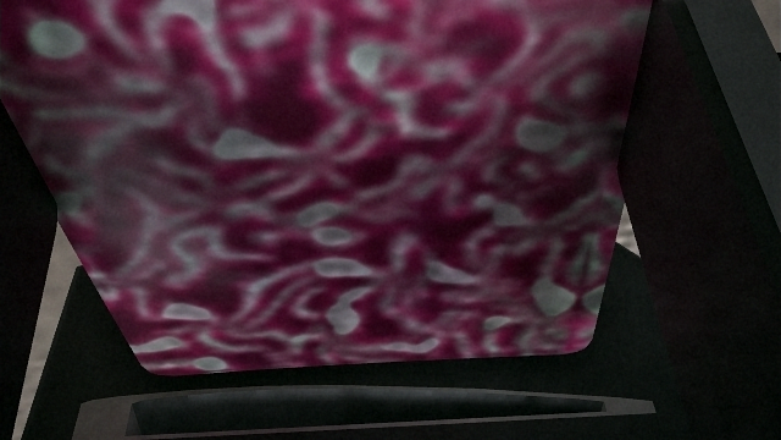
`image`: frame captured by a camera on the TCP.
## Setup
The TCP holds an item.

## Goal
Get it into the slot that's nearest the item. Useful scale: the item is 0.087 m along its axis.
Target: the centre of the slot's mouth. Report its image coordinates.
[370, 403]
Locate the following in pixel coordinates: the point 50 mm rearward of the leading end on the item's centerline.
[323, 71]
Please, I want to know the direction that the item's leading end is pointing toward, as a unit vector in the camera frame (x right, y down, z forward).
[0.06, 0.64, 0.77]
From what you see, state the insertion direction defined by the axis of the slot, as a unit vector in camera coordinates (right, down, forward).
[-0.03, 0.72, 0.69]
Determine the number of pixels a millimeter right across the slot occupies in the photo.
7.4
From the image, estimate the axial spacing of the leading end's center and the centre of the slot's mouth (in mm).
6 mm
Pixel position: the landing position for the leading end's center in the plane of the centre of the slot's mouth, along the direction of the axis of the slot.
[367, 389]
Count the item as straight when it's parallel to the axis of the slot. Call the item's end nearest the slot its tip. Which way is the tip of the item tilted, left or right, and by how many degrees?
Right, 4.7 degrees
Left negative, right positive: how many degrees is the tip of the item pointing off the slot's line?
4.7°
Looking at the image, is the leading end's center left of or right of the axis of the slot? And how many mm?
0 mm
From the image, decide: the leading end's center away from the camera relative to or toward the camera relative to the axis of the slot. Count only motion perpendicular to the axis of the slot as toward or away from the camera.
Away
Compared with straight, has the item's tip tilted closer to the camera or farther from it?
Farther from the camera.
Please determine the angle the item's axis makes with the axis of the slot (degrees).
8.0°
